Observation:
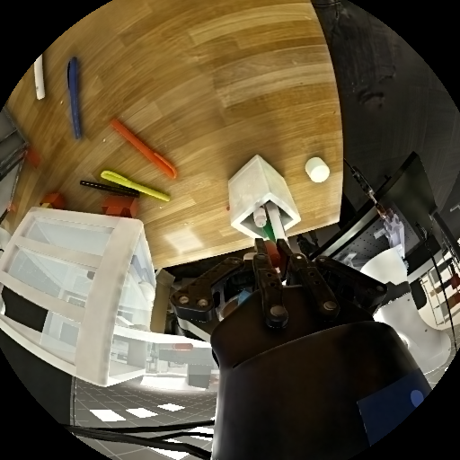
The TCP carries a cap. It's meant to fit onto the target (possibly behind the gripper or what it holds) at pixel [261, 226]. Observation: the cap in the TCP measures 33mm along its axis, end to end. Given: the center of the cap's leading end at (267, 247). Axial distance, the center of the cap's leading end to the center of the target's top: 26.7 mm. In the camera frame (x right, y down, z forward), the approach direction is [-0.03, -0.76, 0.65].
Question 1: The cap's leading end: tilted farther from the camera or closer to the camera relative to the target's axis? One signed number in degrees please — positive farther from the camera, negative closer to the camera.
33
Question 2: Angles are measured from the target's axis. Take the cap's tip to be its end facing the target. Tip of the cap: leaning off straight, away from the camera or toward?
Away
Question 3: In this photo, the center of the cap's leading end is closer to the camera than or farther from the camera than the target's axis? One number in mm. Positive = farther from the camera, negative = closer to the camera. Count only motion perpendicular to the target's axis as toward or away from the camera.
2.4
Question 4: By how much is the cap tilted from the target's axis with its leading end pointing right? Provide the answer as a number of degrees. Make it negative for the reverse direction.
-5
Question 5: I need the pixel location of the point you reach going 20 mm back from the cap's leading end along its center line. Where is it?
(271, 255)
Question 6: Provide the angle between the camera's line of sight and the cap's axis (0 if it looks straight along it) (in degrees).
24
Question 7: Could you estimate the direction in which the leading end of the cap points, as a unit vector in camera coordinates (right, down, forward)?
[0.04, -0.28, 0.96]
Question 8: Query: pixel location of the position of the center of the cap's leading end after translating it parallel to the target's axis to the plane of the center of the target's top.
(264, 227)
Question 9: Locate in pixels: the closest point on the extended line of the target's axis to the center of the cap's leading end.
(265, 246)
